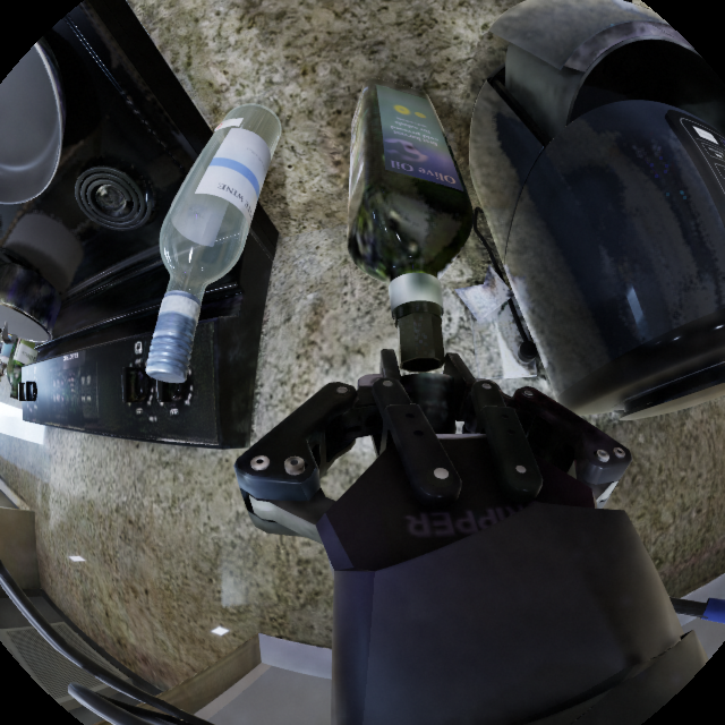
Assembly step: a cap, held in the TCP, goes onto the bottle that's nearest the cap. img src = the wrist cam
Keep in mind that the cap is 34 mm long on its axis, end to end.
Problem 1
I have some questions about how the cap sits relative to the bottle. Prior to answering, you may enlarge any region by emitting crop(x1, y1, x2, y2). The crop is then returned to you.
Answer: crop(350, 310, 470, 430)
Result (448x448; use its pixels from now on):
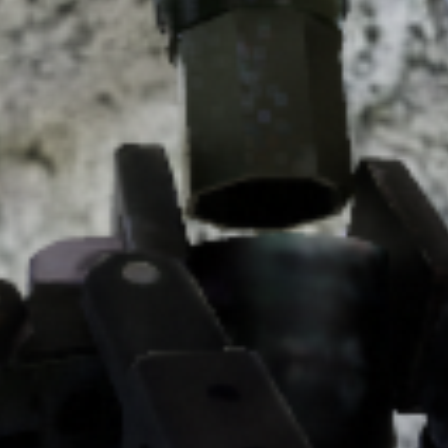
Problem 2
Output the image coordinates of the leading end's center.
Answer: [276, 262]
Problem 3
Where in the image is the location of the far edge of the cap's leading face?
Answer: [278, 288]
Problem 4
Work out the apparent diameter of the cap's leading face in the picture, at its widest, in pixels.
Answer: 226
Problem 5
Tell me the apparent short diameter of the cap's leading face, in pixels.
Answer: 55
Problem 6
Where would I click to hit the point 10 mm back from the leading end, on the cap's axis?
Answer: [278, 335]
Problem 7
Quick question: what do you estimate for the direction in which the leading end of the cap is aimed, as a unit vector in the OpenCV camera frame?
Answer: [0.02, -0.95, 0.30]
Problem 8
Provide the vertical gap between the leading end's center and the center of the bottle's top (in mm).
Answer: 11
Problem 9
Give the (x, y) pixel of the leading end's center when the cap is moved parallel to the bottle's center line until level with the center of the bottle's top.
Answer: [271, 186]
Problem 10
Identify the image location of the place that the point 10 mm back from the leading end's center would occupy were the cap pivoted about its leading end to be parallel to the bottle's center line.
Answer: [281, 334]
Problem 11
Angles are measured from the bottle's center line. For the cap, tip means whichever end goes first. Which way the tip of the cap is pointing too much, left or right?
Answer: It points too much to the right.
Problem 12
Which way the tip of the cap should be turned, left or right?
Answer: It should be turned to the left.
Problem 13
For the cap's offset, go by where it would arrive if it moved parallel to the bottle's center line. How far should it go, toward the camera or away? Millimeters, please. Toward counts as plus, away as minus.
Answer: -8 mm
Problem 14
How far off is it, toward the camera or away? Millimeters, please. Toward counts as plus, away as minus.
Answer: +8 mm
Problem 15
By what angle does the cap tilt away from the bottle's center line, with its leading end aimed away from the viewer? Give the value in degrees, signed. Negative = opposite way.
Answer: -3
